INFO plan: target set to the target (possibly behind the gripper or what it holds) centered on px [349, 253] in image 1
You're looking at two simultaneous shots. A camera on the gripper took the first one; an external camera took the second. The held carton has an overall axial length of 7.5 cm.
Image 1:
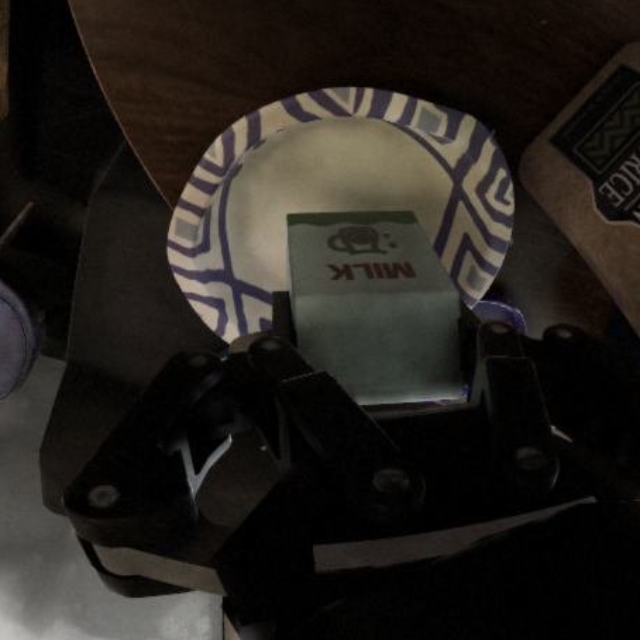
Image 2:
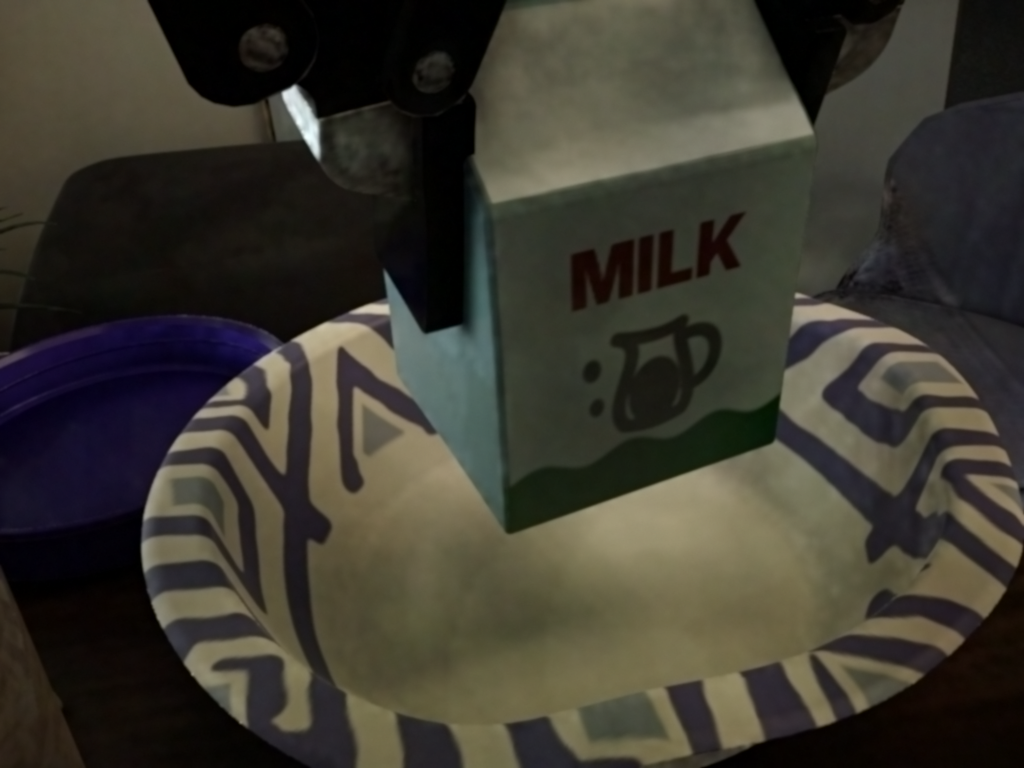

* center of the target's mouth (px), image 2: (570,441)
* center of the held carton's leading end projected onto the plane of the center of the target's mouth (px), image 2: (578,434)
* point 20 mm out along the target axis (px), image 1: (357,284)
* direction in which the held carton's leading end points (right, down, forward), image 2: [0.04, 0.82, 0.57]
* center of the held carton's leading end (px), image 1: (346,263)
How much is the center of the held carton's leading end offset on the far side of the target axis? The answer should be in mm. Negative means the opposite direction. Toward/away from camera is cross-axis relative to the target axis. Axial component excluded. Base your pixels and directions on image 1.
0.7
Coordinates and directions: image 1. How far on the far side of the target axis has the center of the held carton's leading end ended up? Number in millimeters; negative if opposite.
0.7
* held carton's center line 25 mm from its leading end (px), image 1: (355,300)
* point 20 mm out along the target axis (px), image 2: (564,343)
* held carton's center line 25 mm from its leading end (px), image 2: (576,290)
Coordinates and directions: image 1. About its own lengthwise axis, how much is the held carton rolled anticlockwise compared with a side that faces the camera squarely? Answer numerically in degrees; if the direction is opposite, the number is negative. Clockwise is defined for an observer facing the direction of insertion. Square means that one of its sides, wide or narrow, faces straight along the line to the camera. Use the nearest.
-15
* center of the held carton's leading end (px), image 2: (577,412)
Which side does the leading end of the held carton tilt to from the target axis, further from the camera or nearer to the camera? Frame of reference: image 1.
further
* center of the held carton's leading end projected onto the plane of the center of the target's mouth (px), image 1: (344,256)
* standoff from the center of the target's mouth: 4.6 mm
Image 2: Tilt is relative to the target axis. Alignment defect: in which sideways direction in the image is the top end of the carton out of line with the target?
Right
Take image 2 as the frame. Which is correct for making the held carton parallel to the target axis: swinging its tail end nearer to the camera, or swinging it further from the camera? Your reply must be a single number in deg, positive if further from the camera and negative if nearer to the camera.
3
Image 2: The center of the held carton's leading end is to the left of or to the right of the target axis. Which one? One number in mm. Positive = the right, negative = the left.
1.4
